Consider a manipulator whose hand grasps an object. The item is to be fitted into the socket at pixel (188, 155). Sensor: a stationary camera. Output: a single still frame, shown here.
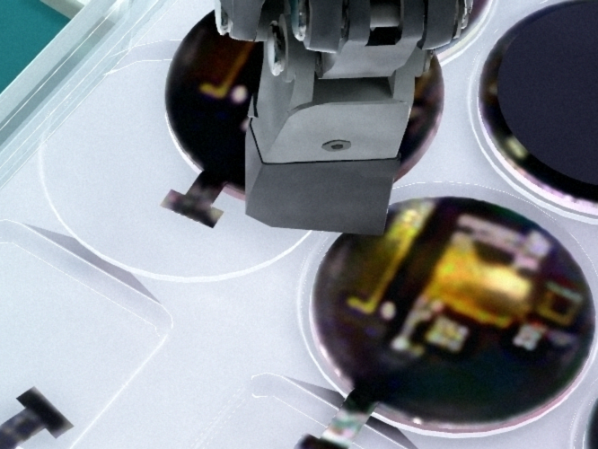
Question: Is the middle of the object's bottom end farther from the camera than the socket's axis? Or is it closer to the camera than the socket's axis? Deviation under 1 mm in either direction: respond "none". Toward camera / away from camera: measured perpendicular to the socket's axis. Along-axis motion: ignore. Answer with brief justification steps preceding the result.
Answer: Leading end at (304, 99), socket at (188, 155)
Gap along the axis ≈ 6.6 mm
Pushed straight in, it lands at (301, 125)
Its miss has a component of 39.1 px farther from the camera
Scale that way ≈ 4.75 px/mm
Offset = 39.1 / 4.75 = 8.2 mm
Answer: Farther

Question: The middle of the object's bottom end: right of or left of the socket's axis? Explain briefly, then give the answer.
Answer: Leading end at (304, 99), socket at (188, 155)
Gap along the axis ≈ 6.6 mm
Pushed straight in, it lands at (301, 125)
Its miss has a component of 110.2 px right
Scale that way ≈ 6.07 px/mm
Offset = 110.2 / 6.07 = 18.2 mm
Answer: Right

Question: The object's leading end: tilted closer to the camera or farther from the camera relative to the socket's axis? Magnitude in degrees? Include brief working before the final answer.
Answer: Leading end at (304, 99)
10 mm back along its center line: (302, 61)
If it were straight, that would be at (308, 60)
The difference has a component of 1.4 px closer to the camera
At about 4.76 px/mm, that's 1.4 / 4.76 = 0.3 mm
Its top leans asin(0.3 / 10) = 2° that way, so its leading end points farther from the camera
Answer: Farther, 2°

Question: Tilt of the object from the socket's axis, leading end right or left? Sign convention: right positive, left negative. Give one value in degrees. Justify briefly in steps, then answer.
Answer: Leading end at (304, 99)
10 mm back along its center line: (302, 61)
If it were straight, that would be at (308, 60)
The difference has a component of 5.7 px left
At about 6.19 px/mm, that's 5.7 / 6.19 = 0.9 mm
Its top leans asin(0.9 / 10) = 5° that way, so its leading end points right
Answer: +5

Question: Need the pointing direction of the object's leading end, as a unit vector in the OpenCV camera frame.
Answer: [0.05, 0.56, 0.83]

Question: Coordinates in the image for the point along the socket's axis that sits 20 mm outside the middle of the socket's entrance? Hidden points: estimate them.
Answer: (193, 77)

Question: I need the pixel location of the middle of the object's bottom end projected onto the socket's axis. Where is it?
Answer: (190, 130)

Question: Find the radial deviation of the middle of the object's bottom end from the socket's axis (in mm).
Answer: 19.9 mm
